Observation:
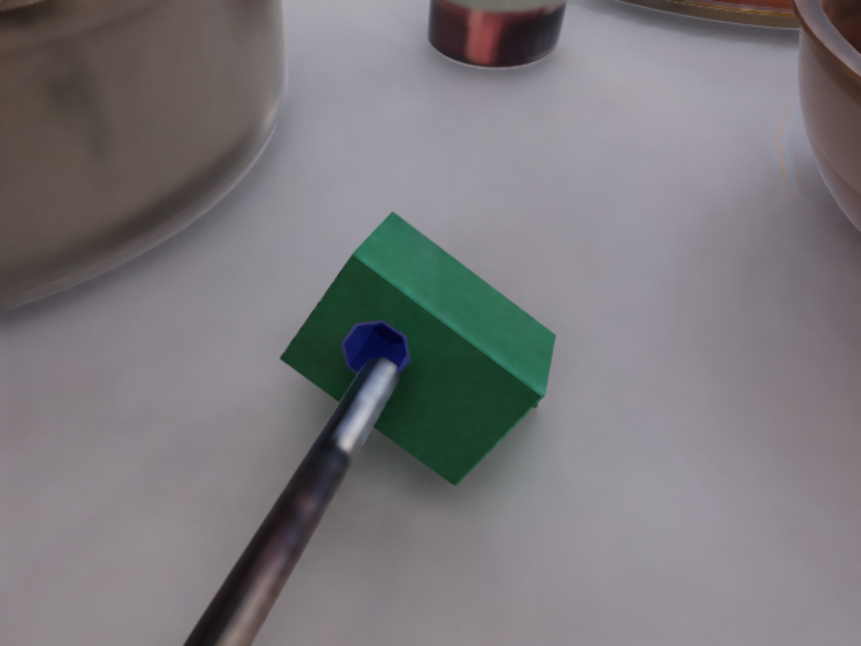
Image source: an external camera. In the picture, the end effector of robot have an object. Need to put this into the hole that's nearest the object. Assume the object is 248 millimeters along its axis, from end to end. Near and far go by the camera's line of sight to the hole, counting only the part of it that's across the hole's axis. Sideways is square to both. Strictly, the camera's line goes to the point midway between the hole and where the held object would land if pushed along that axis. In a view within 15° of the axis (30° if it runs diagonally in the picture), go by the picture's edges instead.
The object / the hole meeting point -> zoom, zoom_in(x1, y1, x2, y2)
zoom_in(300, 300, 500, 500)
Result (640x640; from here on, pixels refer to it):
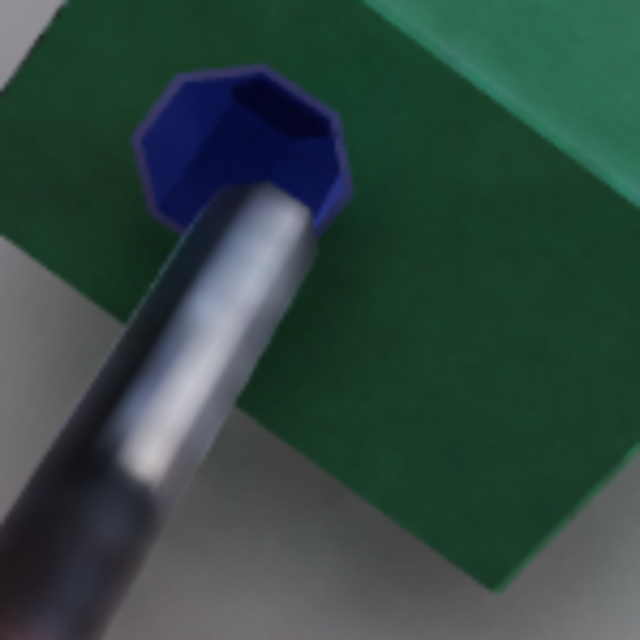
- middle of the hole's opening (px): (242, 165)
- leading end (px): (258, 233)
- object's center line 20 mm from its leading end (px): (150, 411)
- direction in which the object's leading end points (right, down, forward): [0.24, -0.43, 0.87]
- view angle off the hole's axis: 32°
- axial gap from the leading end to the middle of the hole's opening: 1.2 mm
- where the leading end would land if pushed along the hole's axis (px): (263, 223)
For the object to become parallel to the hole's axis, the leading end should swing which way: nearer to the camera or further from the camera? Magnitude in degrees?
1° further
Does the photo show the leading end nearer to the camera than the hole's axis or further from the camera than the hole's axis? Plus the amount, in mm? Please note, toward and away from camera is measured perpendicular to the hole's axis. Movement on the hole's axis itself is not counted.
2.8 mm further
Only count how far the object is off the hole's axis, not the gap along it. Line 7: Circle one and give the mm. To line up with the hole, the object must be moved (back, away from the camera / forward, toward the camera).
Forward, toward the camera, 2.8 mm
